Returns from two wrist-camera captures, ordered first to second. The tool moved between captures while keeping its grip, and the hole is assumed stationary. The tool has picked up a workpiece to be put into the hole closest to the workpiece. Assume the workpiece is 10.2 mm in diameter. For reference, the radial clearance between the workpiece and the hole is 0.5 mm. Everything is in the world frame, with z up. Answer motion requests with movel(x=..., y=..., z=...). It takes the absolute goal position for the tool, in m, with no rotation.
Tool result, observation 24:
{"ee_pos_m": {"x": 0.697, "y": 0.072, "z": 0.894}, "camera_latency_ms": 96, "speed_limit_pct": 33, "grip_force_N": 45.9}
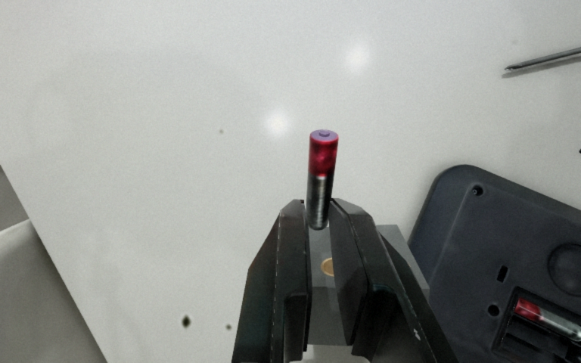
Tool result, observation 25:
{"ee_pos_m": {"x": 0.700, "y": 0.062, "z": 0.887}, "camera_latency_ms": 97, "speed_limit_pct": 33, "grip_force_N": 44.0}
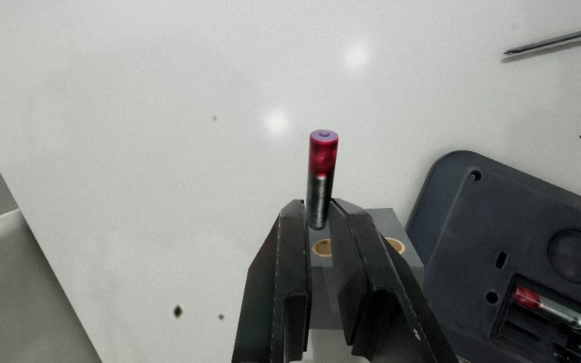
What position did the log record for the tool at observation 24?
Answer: {"x": 0.697, "y": 0.072, "z": 0.894}
